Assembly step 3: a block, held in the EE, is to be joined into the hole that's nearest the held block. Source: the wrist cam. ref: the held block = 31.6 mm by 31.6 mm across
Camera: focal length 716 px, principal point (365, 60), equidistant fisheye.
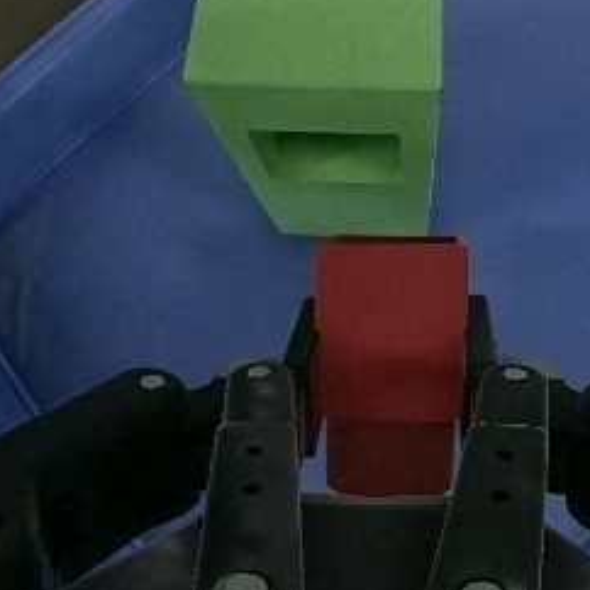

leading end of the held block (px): (395, 239)
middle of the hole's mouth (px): (329, 159)
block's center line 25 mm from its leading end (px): (393, 347)
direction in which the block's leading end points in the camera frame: [0.02, -0.98, 0.18]
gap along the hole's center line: 17.2 mm
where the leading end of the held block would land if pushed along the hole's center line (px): (398, 167)
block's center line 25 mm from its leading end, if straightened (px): (390, 349)
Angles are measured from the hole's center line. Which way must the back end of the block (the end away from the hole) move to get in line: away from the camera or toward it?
Toward it
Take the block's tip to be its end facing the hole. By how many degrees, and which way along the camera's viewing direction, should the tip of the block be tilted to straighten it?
17° away from the camera
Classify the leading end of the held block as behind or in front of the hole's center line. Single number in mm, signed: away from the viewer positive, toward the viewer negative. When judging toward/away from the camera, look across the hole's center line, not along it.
3.2
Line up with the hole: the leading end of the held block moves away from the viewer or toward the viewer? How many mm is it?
toward, 3.2 mm
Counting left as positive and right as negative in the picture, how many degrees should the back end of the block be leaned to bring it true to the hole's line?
2°
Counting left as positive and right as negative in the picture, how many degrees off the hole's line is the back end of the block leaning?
-2°
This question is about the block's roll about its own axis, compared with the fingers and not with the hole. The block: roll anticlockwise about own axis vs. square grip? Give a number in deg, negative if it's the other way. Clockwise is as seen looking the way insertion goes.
2
